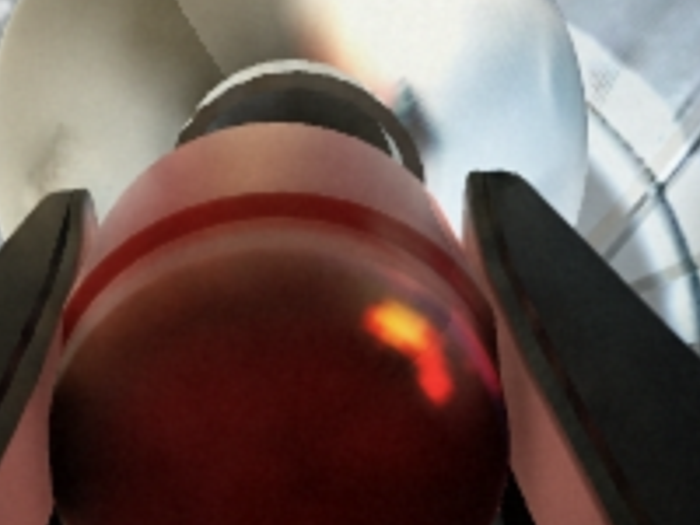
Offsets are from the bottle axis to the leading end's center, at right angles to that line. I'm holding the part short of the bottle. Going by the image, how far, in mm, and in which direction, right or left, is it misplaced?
1.6 mm, left

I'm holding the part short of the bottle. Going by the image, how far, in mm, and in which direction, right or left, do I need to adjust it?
1.6 mm, right

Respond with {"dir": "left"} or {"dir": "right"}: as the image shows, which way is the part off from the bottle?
{"dir": "left"}

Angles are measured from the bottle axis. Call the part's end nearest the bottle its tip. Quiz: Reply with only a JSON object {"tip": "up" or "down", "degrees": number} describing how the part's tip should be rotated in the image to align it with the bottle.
{"tip": "down", "degrees": 5.6}

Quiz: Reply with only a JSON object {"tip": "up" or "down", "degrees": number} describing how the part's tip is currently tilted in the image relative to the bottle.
{"tip": "up", "degrees": 5.6}

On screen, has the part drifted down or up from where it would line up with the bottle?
Down

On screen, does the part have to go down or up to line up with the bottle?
Up

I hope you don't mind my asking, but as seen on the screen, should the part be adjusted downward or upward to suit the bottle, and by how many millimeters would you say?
Upward, 5.2 mm
